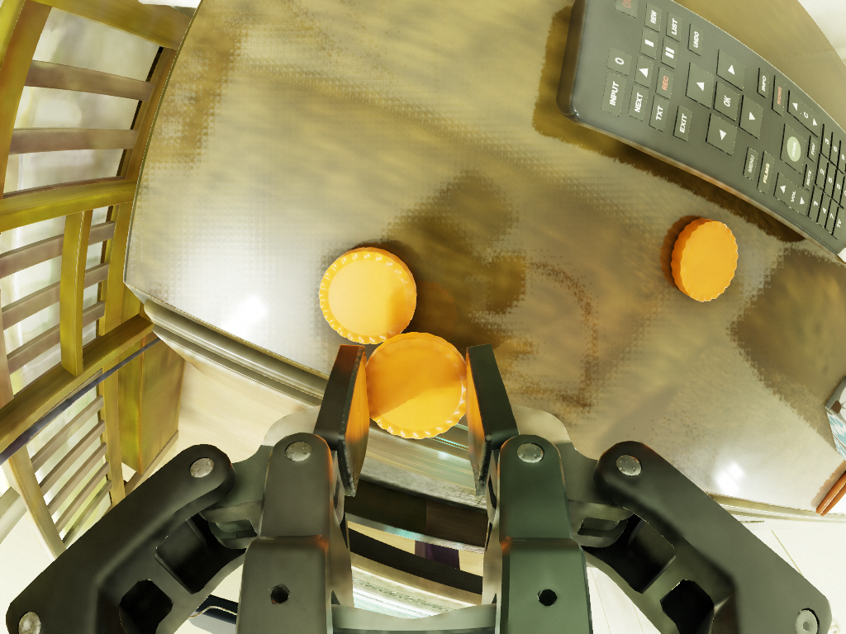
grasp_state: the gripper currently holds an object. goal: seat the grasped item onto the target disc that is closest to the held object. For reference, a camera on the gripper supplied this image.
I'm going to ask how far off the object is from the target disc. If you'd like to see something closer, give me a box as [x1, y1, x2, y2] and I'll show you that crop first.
[270, 200, 550, 480]
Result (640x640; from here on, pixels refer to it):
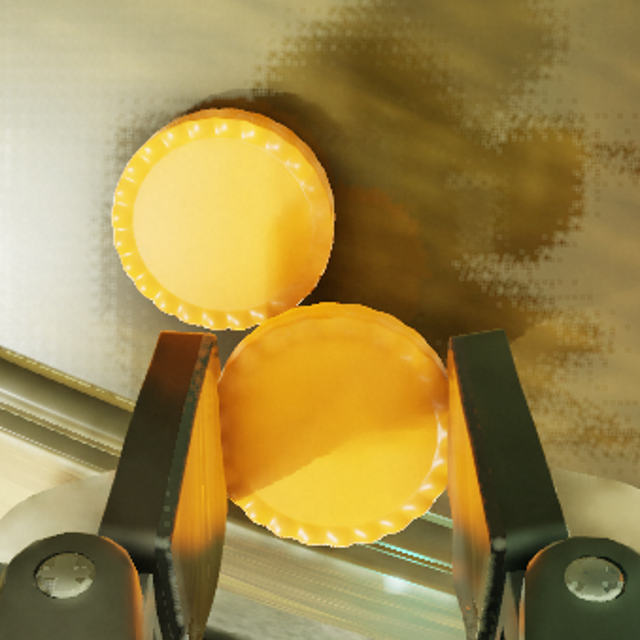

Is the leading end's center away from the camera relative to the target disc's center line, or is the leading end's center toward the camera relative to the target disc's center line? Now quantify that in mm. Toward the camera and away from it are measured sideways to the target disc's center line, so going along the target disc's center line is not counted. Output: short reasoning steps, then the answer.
Leading end at [334, 417], target disc at [220, 229]
Gap along the axis ≈ 16.7 mm
Pushed straight on, it lands at [336, 359]
Its miss has a component of 104.1 px away from the camera
Scale that way ≈ 6.36 px/mm
Offset = 104.1 / 6.36 = 16.4 mm
Answer: away, 16.4 mm

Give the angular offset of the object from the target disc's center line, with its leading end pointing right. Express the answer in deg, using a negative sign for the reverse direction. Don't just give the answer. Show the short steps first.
Leading end at [334, 417]
10 mm back along its center line: [332, 451]
If it were straight, that would be at [332, 460]
The difference has a component of 1.8 px left
At about 8.25 px/mm, that's 1.8 / 8.25 = 0.2 mm
Its back end leans asin(0.2 / 10) = 1° that way, so its leading end points right
Answer: +1

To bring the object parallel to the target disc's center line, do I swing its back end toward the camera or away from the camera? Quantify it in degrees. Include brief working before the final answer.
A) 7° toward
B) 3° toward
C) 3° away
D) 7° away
Leading end at [334, 417]
10 mm back along its center line: [332, 451]
If it were straight, that would be at [332, 460]
The difference has a component of 8.9 px toward the camera
At about 6.86 px/mm, that's 8.9 / 6.86 = 1.3 mm
Its back end leans asin(1.3 / 10) = 7° that way, so its leading end points away from the camera
Answer: D

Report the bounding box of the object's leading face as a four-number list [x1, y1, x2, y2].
[214, 301, 455, 521]

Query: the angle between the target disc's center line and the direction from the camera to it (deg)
21°

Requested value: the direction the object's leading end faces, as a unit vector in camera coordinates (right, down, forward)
[0.00, -0.24, 0.97]

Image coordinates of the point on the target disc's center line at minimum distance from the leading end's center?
[200, 273]
